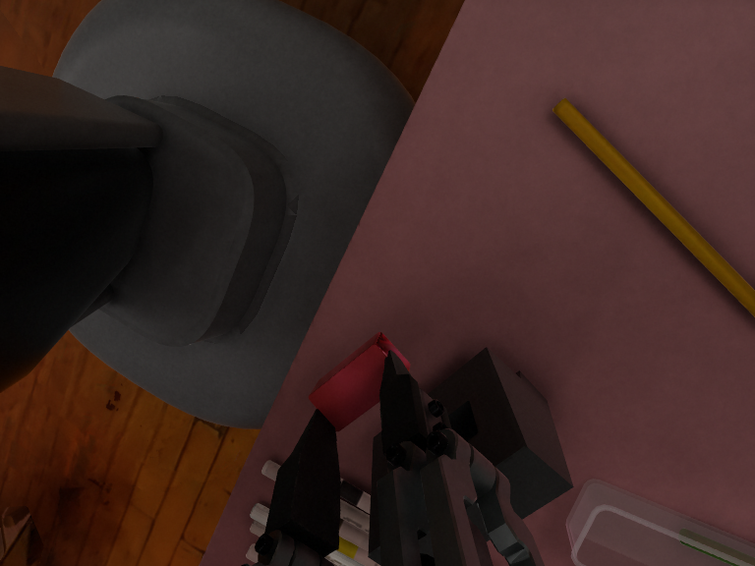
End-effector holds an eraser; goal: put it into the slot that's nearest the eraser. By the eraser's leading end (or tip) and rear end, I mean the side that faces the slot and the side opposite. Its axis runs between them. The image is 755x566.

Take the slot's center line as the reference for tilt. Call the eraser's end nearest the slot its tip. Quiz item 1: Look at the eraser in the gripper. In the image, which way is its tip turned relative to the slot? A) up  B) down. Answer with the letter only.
B
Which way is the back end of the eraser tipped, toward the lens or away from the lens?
Away from the lens
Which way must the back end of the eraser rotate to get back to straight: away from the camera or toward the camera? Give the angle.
Toward the camera, 9°
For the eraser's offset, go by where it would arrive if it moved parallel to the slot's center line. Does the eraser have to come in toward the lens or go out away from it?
in
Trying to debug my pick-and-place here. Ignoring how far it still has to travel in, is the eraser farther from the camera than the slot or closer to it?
Farther
